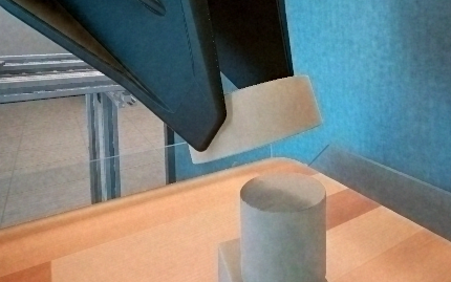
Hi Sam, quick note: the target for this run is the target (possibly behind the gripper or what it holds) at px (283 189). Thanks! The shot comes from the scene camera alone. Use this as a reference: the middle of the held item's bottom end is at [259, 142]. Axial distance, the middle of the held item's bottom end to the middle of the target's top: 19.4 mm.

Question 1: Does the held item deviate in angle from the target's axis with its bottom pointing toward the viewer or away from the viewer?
toward
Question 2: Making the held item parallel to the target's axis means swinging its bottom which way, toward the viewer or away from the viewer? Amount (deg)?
14.8° away
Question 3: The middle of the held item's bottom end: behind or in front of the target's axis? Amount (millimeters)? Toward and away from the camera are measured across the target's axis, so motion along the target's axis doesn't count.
9 mm in front
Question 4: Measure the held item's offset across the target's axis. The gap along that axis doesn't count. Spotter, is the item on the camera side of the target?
Yes
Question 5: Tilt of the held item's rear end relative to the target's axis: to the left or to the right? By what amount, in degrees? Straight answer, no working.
15.6° left
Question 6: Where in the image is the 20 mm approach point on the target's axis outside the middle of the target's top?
[282, 130]
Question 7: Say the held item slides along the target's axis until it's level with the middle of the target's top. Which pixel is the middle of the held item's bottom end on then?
[260, 204]
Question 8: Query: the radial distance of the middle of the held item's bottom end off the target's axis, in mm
12
